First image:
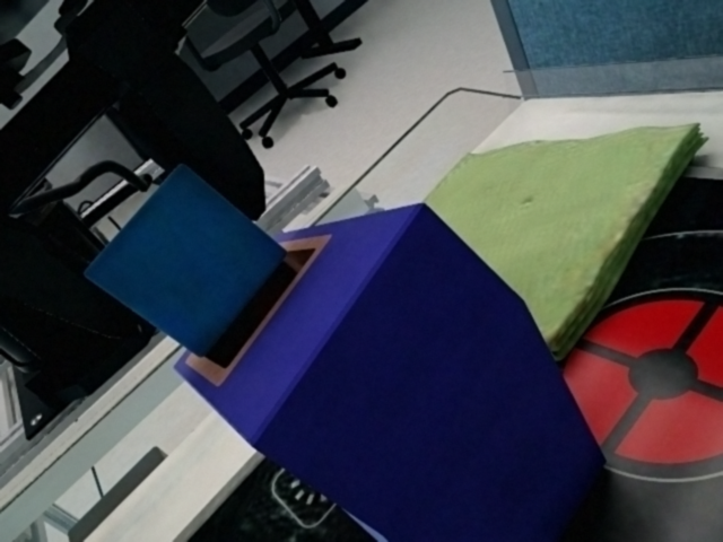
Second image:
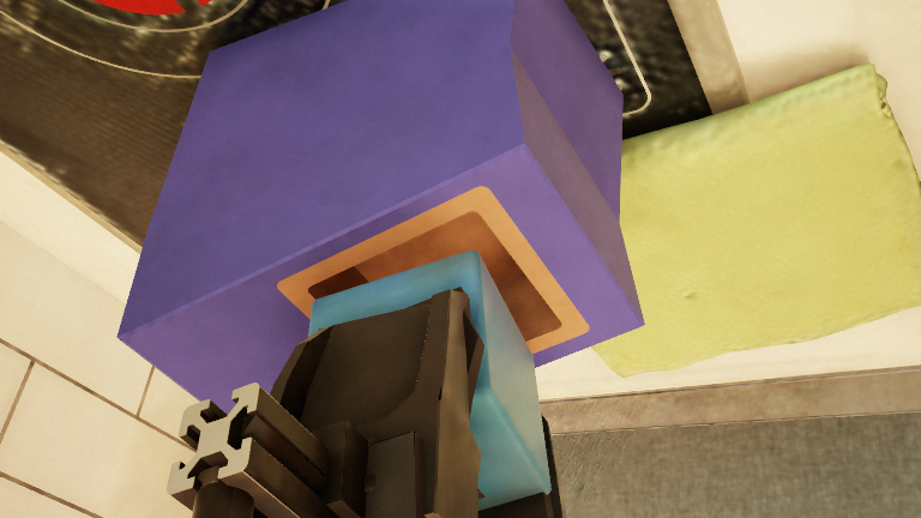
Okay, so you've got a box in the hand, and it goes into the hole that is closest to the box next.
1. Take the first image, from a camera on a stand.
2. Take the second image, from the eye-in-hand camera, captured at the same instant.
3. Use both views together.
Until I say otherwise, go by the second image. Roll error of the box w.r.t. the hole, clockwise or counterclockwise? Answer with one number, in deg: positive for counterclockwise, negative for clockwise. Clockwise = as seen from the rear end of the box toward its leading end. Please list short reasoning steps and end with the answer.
Across its leading end, its midline runs from (348, 350) to (507, 303)
Matched to the hole, that would run from (354, 357) to (501, 295)
So it's rolled about 8° clockwise
Answer: -8
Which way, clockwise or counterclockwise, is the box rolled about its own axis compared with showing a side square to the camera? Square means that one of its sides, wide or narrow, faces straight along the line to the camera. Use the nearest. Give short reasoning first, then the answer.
Across its leading end, its midline runs from (348, 350) to (507, 303)
Square to the camera, that would run from (339, 329) to (511, 325)
So it's rolled about 22° counterclockwise
Answer: counterclockwise
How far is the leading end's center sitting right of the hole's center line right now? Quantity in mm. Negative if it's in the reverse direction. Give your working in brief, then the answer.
Leading end at (426, 327), hole at (438, 307)
Gap along the axis ≈ 4.8 mm
Pushed straight in, it lands at (425, 307)
Its miss has a component of 12.4 px left
Scale that way ≈ 5.57 px/mm
Offset = 12.4 / 5.57 = 2.2 mm
Answer: -2.2
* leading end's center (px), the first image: (236, 295)
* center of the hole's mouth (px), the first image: (252, 303)
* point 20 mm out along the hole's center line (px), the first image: (187, 252)
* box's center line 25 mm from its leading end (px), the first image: (149, 228)
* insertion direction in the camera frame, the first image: [0.71, 0.62, 0.33]
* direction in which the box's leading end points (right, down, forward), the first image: [0.71, 0.62, 0.34]
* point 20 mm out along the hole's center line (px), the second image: (441, 396)
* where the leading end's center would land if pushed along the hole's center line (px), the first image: (251, 307)
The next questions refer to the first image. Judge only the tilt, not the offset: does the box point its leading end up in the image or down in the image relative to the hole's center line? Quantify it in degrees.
0°
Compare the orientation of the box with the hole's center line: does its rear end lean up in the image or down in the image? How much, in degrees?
0°
